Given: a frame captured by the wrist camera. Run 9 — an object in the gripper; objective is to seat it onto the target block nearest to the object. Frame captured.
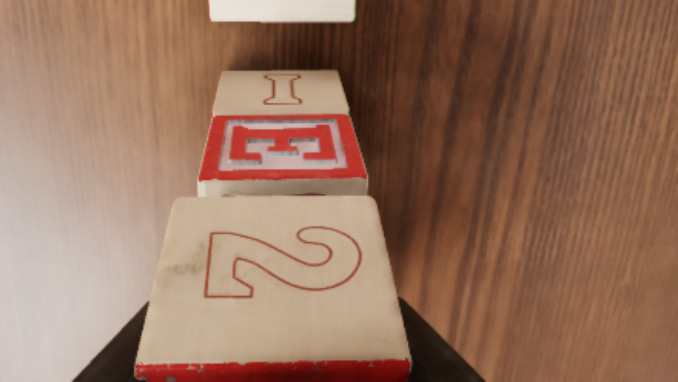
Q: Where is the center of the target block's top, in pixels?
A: (283, 253)
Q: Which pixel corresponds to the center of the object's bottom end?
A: (275, 270)
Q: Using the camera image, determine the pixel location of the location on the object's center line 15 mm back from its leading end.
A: (275, 346)
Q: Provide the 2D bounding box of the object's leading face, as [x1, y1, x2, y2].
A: [172, 193, 376, 338]
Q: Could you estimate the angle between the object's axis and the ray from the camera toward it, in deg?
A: 43°
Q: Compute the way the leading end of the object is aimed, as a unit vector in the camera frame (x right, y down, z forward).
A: [-0.05, -0.47, 0.88]
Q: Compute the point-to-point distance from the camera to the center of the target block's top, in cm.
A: 11.6 cm
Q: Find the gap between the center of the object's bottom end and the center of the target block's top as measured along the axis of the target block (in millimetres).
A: 11.3 mm
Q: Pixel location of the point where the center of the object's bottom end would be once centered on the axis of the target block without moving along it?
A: (284, 293)
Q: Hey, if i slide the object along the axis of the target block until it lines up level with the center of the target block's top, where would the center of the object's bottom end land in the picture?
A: (275, 231)
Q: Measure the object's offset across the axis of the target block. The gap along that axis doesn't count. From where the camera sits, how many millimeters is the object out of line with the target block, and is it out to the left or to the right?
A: 1.5 mm, to the left
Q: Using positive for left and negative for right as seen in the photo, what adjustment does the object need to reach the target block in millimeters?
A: -1.5 mm
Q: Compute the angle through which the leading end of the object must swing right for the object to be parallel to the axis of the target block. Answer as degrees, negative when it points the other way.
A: 0
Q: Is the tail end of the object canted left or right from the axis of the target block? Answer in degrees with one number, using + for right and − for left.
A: 0
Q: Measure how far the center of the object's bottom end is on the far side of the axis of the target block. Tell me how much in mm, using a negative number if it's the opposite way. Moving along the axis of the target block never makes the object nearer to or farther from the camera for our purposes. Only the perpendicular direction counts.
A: -4.6
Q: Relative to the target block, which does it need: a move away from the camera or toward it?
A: away
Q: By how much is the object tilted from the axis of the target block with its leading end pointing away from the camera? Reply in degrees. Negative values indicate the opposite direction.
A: -7
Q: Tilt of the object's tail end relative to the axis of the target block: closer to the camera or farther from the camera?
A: farther
